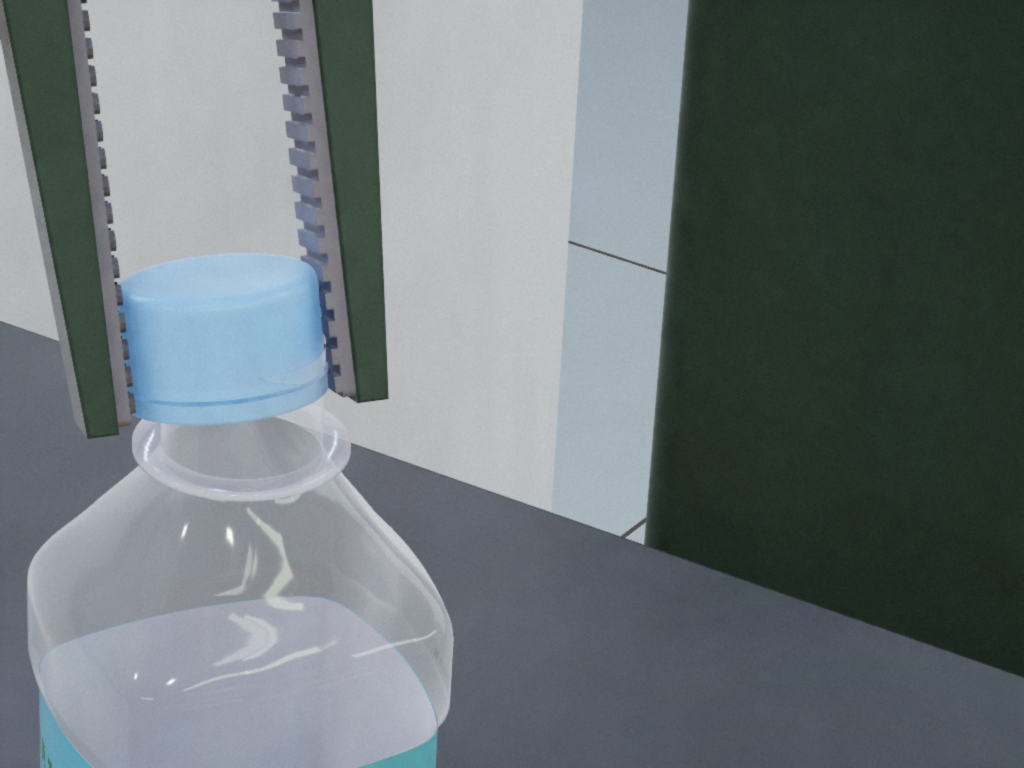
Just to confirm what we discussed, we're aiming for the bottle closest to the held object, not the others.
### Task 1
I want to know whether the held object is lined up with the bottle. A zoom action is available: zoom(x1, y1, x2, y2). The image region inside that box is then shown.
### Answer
zoom(0, 30, 520, 550)
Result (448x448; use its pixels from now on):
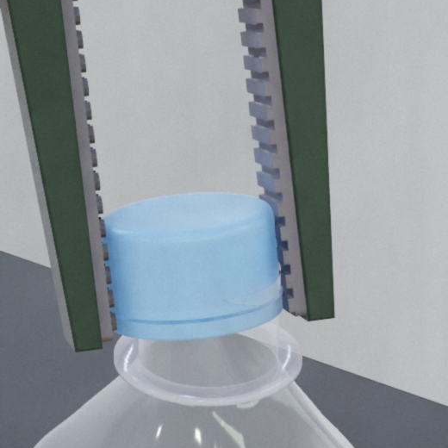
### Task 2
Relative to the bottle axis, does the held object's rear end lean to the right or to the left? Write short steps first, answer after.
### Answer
Bottom at [195, 315]
10 mm back along its center line: [190, 260]
If it were straight, that would be at [196, 264]
The difference has a component of 6.3 px to the left
At about 5.7 px/mm, that's 6.3 / 5.7 = 1.1 mm
Its rear end leans asin(1.1 / 10) = 6° that way, so its bottom points to the right
Final answer: Left
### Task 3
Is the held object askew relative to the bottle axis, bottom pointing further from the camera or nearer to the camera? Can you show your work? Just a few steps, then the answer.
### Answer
If it were straight, the held object would be seen about 62° from end-on
It's seen about 74° from end-on
Its rear end leans 74 - 62 = 12° further from the camera, so its bottom points nearer to the camera
Final answer: Nearer
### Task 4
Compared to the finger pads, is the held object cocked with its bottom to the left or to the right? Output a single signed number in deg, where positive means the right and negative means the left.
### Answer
0
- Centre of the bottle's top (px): [208, 352]
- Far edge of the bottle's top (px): [208, 308]
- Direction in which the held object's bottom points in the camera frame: [0.07, 0.96, 0.28]
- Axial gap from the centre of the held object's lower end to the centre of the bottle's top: 7.3 mm
